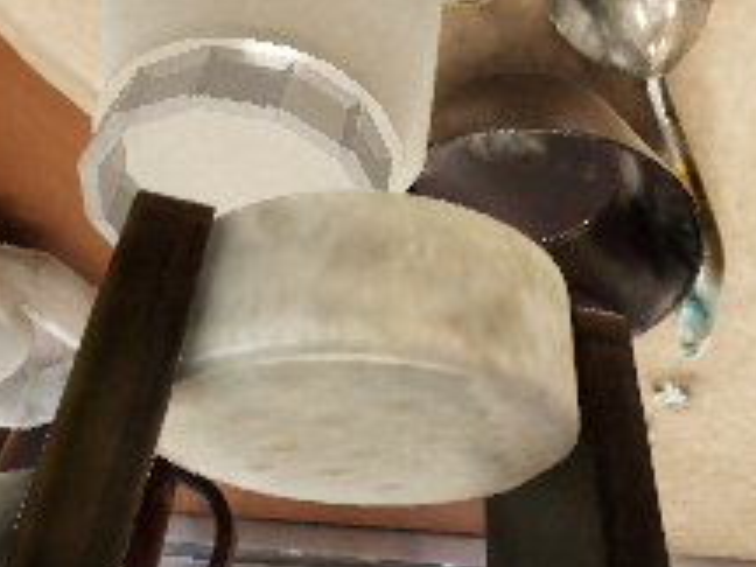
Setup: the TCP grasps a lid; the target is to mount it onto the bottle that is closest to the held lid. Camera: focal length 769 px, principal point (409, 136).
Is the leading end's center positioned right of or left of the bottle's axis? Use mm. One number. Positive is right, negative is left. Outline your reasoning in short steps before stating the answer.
Leading end at (369, 295), bottle at (233, 215)
Gap along the axis ≈ 9.6 mm
Pushed straight on, it lands at (377, 227)
Its miss has a component of 143.2 px right
Scale that way ≈ 8.74 px/mm
Offset = 143.2 / 8.74 = 16.4 mm
Answer: 16.4
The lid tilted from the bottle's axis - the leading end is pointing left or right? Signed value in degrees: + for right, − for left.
-3
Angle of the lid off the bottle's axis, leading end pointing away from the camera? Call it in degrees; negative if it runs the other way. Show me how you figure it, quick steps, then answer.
Leading end at (369, 295)
10 mm back along its center line: (361, 387)
If it were straight, that would be at (359, 379)
The difference has a component of 8.6 px away from the camera
At about 5.63 px/mm, that's 8.6 / 5.63 = 1.5 mm
Its rear end leans asin(1.5 / 10) = 9° that way, so its leading end points towards the camera
Answer: -9
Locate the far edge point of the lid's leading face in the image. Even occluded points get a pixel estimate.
(339, 369)
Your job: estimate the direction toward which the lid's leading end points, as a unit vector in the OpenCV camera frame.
[0.04, -0.77, 0.63]
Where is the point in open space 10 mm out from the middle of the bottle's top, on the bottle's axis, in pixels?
(211, 285)
